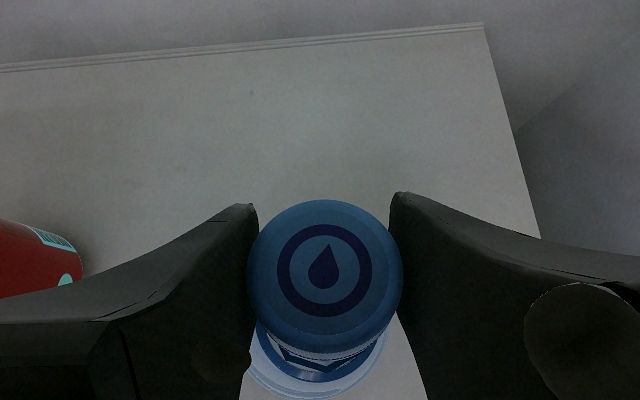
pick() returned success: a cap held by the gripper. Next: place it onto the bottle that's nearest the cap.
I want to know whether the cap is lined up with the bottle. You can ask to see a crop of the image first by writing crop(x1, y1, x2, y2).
crop(190, 130, 460, 400)
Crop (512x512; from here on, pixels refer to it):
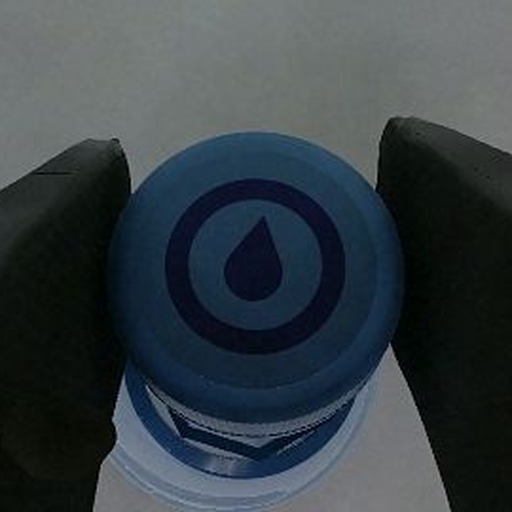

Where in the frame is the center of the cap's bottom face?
[255, 294]

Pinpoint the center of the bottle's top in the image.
[248, 349]

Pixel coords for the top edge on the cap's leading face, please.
[254, 169]

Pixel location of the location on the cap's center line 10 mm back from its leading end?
[255, 271]

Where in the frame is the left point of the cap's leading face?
[119, 296]

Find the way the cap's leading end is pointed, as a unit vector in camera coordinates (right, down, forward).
[0.01, 0.43, 0.90]

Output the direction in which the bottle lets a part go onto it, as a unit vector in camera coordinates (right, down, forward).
[-0.05, 0.26, 0.97]

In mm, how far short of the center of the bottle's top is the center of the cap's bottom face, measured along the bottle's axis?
Can't tell exactly when looking along the axis: about 0 to 11 mm. A side view would settle it.

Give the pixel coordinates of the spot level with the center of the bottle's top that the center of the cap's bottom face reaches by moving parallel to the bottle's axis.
[251, 297]

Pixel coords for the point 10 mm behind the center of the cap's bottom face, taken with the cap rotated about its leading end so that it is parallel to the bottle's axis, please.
[261, 289]

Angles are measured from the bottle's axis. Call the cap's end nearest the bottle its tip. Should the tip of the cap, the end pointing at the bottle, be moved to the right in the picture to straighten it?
No

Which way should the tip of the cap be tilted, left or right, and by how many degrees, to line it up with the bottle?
Left, 3 degrees

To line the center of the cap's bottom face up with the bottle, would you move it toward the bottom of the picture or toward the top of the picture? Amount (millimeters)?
down, 6.1 mm

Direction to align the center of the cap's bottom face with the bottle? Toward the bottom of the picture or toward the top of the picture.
down

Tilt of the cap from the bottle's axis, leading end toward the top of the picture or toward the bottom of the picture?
down

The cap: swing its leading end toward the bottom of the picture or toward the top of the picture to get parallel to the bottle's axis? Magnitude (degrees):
up, 10°
